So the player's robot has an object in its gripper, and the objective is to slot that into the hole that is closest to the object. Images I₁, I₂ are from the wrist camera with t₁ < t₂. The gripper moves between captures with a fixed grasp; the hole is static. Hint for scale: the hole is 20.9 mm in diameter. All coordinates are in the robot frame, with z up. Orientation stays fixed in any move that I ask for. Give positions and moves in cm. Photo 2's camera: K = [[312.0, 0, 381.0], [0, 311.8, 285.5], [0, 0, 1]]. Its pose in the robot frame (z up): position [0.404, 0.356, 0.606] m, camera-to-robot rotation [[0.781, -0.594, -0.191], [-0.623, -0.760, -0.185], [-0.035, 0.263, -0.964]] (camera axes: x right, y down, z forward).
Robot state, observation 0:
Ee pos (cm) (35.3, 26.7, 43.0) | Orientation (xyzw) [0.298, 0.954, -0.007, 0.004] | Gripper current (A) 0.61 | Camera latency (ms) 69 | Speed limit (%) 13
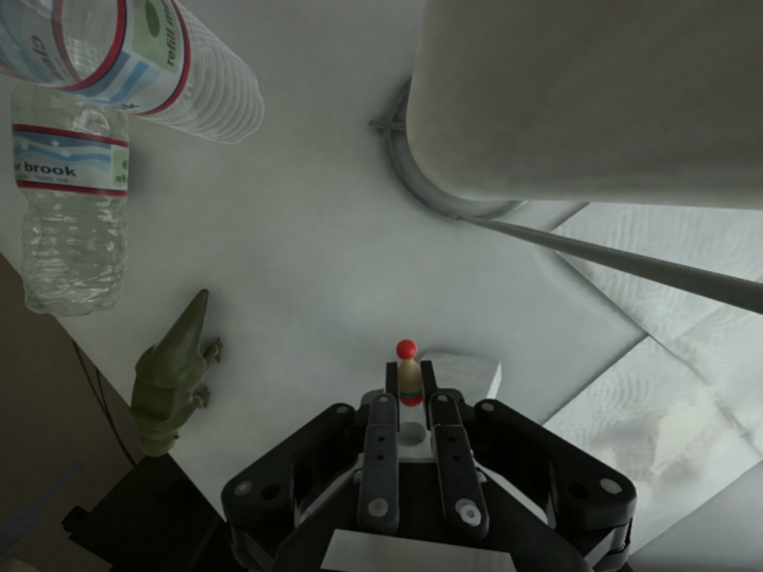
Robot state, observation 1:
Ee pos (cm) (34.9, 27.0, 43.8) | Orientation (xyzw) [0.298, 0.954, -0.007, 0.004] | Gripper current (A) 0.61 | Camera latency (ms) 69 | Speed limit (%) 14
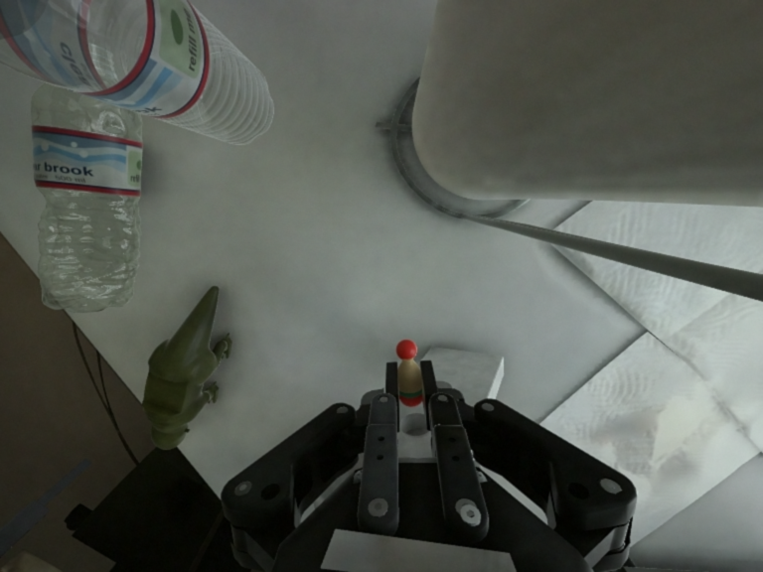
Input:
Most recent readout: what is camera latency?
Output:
69 ms
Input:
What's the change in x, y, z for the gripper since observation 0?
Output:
(-0.4, 0.3, 0.8)
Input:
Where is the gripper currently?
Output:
(34.9, 27.0, 43.8)
